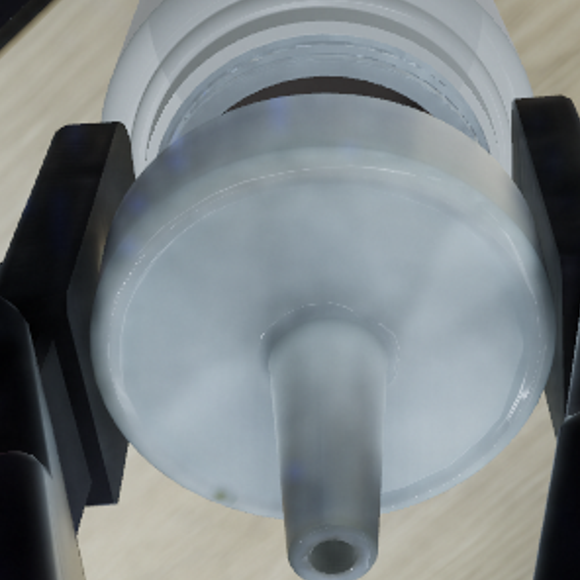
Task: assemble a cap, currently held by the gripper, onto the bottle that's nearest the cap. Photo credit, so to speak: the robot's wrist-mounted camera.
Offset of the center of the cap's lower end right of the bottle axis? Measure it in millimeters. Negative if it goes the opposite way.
0

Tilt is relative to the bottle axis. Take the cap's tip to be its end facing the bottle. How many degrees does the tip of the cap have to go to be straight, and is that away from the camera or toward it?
5°, away from the camera

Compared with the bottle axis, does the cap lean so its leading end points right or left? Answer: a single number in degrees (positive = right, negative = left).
1
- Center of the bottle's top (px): [327, 216]
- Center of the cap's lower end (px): [327, 286]
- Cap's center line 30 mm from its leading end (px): [332, 520]
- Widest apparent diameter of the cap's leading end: 440 px
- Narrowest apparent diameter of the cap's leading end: 358 px
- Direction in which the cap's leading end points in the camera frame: [-0.12, -0.52, 0.85]
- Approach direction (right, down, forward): [-0.13, -0.44, 0.89]
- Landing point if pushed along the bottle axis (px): [324, 217]
